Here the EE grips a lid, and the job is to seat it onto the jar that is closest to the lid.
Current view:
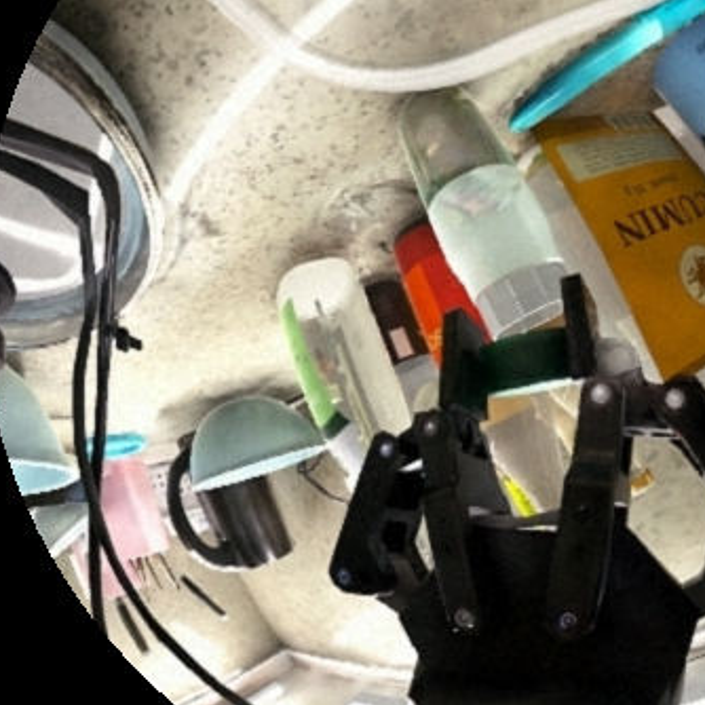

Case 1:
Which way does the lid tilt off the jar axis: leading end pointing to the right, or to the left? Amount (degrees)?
right, 14°
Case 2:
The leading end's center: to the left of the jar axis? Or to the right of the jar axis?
left
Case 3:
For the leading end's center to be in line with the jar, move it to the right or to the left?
right
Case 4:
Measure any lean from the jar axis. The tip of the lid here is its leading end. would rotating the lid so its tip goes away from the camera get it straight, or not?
no
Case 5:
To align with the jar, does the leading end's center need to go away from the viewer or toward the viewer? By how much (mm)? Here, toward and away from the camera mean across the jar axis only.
Can't tell exactly from this view: somewhere between 18 mm toward and 3 mm away. I'd look again from closer, or from another side.
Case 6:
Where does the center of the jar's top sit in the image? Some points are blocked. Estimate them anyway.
(536, 319)
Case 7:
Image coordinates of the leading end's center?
(532, 342)
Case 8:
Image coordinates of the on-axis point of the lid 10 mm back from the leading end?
(537, 367)
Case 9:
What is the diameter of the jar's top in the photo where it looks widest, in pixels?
98 px
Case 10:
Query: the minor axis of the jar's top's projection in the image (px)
15 px
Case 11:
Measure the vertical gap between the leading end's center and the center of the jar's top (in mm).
6 mm
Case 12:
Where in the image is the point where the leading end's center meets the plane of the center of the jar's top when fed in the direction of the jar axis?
(525, 327)
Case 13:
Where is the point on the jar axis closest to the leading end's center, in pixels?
(544, 334)
